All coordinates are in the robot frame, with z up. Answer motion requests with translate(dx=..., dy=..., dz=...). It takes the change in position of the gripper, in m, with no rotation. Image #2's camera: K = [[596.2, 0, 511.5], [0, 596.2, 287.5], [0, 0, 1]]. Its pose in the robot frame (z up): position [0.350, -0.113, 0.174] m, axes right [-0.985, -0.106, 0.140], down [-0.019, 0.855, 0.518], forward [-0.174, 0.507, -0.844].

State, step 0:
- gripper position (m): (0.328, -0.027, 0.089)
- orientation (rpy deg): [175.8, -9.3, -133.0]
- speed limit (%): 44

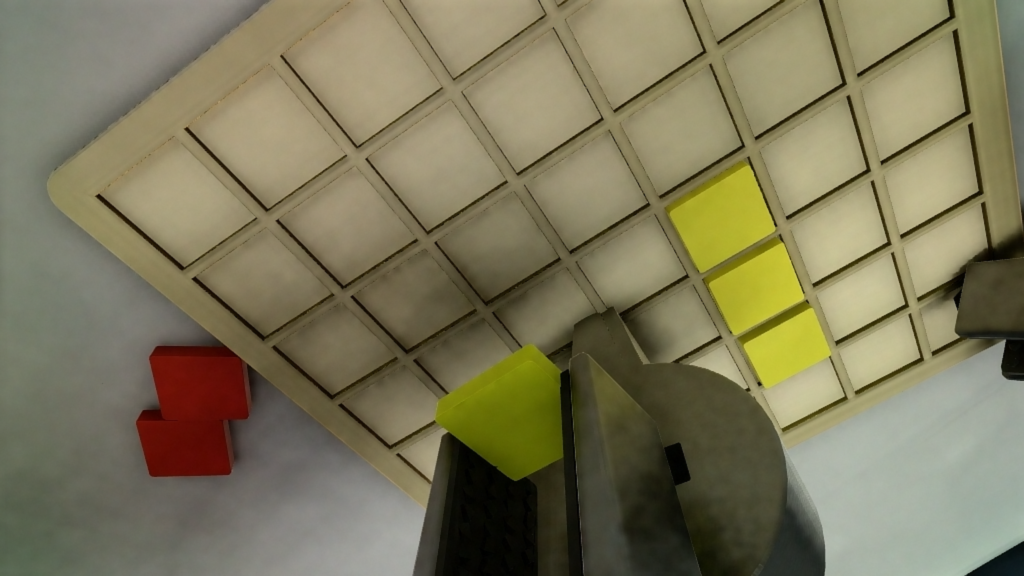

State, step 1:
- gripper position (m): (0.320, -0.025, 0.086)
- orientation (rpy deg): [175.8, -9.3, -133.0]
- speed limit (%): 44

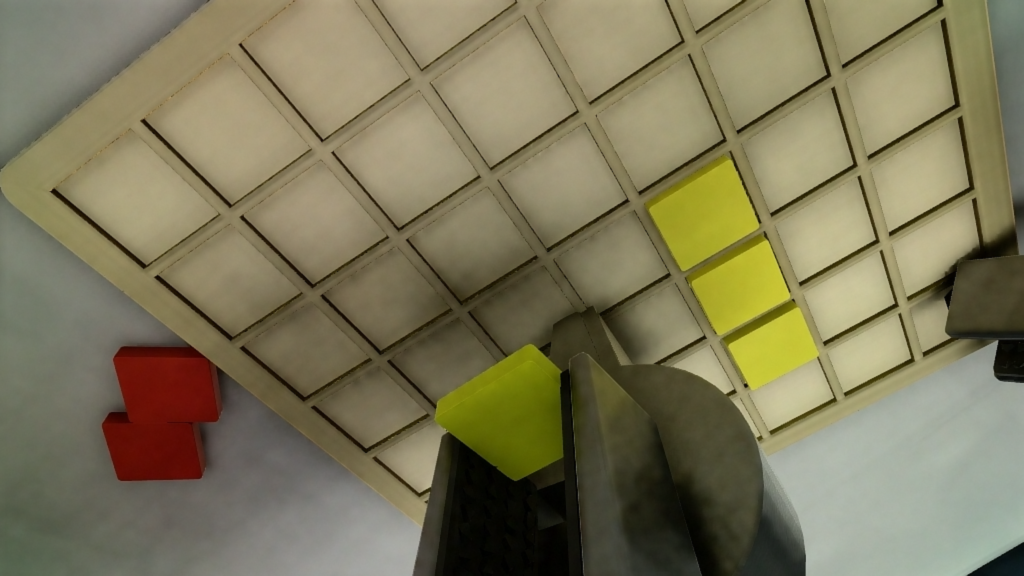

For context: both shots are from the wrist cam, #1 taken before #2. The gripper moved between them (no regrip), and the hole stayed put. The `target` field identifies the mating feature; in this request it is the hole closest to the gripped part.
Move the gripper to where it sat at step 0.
translate(dx=0.008, dy=-0.002, dz=0.003)
